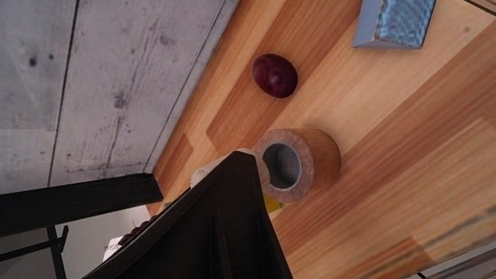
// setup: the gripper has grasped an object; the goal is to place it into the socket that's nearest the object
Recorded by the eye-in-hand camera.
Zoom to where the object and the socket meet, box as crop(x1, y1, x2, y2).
crop(210, 120, 320, 230)
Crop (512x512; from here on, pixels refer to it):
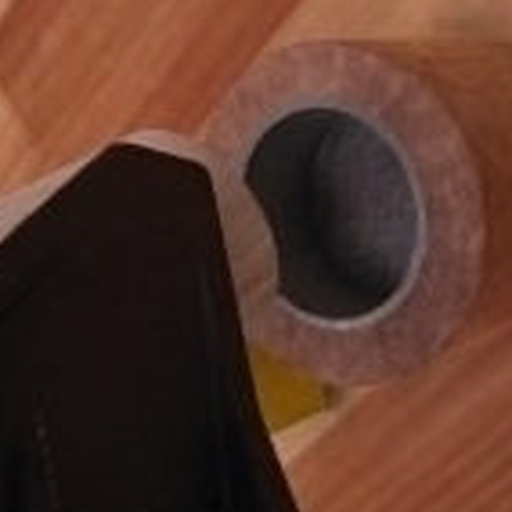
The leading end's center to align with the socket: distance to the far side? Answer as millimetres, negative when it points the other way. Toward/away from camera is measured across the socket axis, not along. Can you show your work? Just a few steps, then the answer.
Leading end at [182, 240], socket at [323, 213]
Gap along the axis ≈ 29.8 mm
Pushed straight in, it lands at [325, 207]
Its miss has a component of 3.8 px to the near side
Scale that way ≈ 5.84 px/mm
Offset = 3.8 / 5.84 = 0.7 mm
=> 0.7
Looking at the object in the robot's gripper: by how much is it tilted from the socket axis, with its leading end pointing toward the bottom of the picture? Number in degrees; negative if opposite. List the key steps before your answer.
Leading end at [182, 240]
10 mm back along its center line: [127, 275]
If it were straight, that would be at [123, 254]
The difference has a component of 21.5 px toward the bottom of the picture
At about 8.91 px/mm, that's 21.5 / 8.91 = 2.4 mm
Its tail end leans asin(2.4 / 10) = 14° that way, so its leading end points toward the top of the picture
=> -14
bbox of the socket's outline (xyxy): [241, 107, 416, 320]
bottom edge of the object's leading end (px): [227, 348]
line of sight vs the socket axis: 36°
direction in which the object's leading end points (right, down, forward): [0.62, -0.30, 0.72]
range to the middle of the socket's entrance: 16.2 cm
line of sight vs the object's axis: 47°
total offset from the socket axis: 1.0 mm
